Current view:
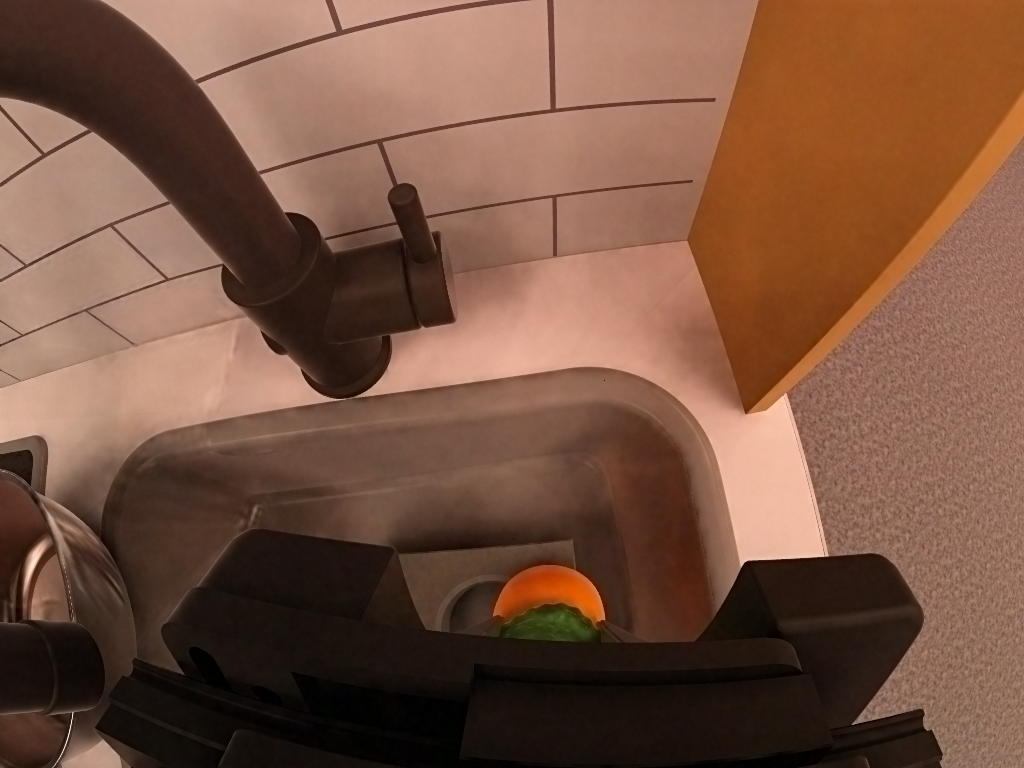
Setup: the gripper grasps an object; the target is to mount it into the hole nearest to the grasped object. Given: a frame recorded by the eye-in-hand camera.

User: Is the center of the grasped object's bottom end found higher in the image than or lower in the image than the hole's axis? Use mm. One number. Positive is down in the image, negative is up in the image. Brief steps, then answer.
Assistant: Leading end at (549, 613), hole at (492, 631)
Gap along the axis ≈ 7.0 mm
Pushed straight in, it lands at (549, 612)
Its miss has a component of 19.1 px up in the image
Scale that way ≈ 2.66 px/mm
Offset = 19.1 / 2.66 = 7.2 mm
=> -7.2

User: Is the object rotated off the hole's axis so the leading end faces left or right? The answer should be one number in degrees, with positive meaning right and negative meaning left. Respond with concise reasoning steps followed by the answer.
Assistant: Leading end at (549, 613)
20 mm back along its center line: (548, 632)
If it were straight, that would be at (549, 617)
The difference has a component of 1.4 px left
At about 3.2 px/mm, that's 1.4 / 3.2 = 0.4 mm
Its tail end leans asin(0.4 / 20) = 1° that way, so its leading end points right
=> 1

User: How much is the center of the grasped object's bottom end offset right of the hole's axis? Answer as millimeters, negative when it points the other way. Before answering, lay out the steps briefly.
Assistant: Leading end at (549, 613), hole at (492, 631)
Gap along the axis ≈ 7.0 mm
Pushed straight in, it lands at (549, 612)
Its miss has a component of 57.5 px right
Scale that way ≈ 2.76 px/mm
Offset = 57.5 / 2.76 = 20.8 mm
=> 20.8

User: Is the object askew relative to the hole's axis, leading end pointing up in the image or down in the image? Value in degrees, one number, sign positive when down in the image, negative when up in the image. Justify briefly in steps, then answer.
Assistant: Leading end at (549, 613)
20 mm back along its center line: (548, 632)
If it were straight, that would be at (549, 617)
The difference has a component of 15.4 px down in the image
At about 3.08 px/mm, that's 15.4 / 3.08 = 5.0 mm
Its tail end leans asin(5.0 / 20) = 14° that way, so its leading end points up in the image
=> -14

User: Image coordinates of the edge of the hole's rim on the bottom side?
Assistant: (492, 681)

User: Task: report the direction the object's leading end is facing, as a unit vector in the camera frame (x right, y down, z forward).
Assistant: [0.09, 0.12, 0.99]
